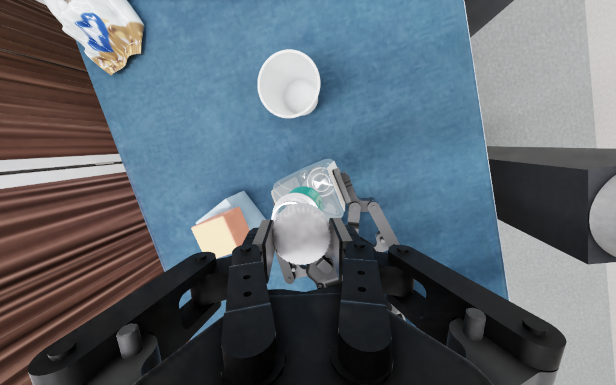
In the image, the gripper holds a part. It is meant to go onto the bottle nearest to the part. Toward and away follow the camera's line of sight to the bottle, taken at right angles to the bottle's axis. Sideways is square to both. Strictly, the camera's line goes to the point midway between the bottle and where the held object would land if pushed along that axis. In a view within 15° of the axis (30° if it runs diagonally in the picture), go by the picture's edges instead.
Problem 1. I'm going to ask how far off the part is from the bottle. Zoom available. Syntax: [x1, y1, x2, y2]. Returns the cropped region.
[270, 180, 390, 300]
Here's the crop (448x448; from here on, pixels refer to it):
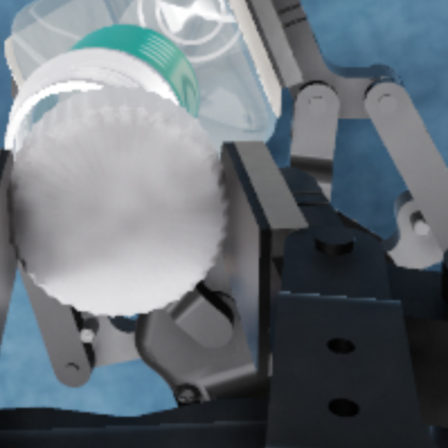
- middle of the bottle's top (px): (80, 158)
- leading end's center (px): (117, 185)
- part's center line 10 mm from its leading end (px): (118, 207)
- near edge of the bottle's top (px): (119, 93)
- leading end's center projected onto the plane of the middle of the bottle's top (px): (131, 159)
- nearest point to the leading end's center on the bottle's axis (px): (62, 184)
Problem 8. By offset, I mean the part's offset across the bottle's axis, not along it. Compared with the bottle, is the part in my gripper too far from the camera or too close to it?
It's too close to the camera.
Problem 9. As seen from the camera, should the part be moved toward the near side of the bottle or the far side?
far
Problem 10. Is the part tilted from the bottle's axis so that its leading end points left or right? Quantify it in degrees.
left, 10°
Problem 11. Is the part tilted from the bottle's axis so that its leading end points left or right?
left
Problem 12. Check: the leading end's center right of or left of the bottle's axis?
right
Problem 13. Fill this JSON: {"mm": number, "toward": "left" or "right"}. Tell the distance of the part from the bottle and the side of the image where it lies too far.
{"mm": 8, "toward": "right"}
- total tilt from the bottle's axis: 11°
